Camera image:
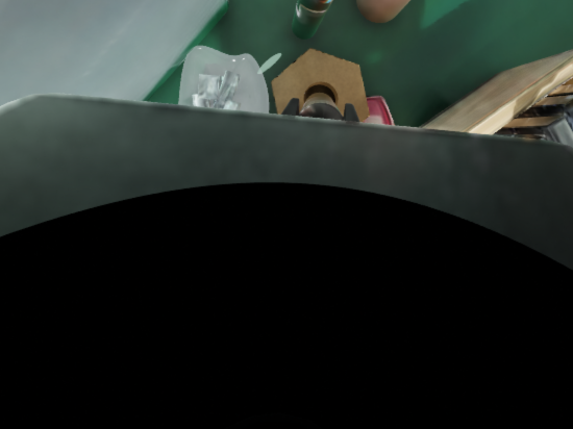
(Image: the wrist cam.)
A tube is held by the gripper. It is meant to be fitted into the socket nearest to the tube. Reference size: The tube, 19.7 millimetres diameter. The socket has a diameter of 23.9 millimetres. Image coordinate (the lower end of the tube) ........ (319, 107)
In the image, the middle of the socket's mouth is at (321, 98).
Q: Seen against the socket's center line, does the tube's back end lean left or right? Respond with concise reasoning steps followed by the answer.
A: Lower end at (319, 107)
50 mm back along its center line: (319, 115)
If it were straight, that would be at (326, 101)
The difference has a component of 6.1 px left
At about 1.91 px/mm, that's 6.1 / 1.91 = 3.2 mm
Its back end leans asin(3.2 / 50) = 4° that way, so its lower end points right
So: left

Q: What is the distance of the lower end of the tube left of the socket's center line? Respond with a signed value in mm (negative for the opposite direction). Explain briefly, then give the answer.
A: Lower end at (319, 107), socket at (321, 98)
Gap along the axis ≈ 14.0 mm
Pushed straight in, it lands at (318, 108)
Its miss has a component of 2.9 px left
Scale that way ≈ 1.43 px/mm
Offset = 2.9 / 1.43 = 2.0 mm
So: 2.0

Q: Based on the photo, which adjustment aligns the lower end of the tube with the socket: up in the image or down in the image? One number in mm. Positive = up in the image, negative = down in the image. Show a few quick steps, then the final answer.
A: Lower end at (319, 107), socket at (321, 98)
Gap along the axis ≈ 14.0 mm
Pushed straight in, it lands at (318, 108)
Its miss has a component of 9.8 px down in the image
Scale that way ≈ 1.43 px/mm
Offset = 9.8 / 1.43 = 6.9 mm
So: 6.9

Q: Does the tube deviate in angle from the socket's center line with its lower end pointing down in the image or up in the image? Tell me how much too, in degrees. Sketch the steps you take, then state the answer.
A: Lower end at (319, 107)
50 mm back along its center line: (319, 115)
If it were straight, that would be at (326, 101)
The difference has a component of 13.4 px down in the image
At about 1.91 px/mm, that's 13.4 / 1.91 = 7.0 mm
Its back end leans asin(7.0 / 50) = 8° that way, so its lower end points up in the image
So: 8° up
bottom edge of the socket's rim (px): (321, 116)
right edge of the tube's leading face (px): (334, 107)
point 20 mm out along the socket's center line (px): (323, 96)
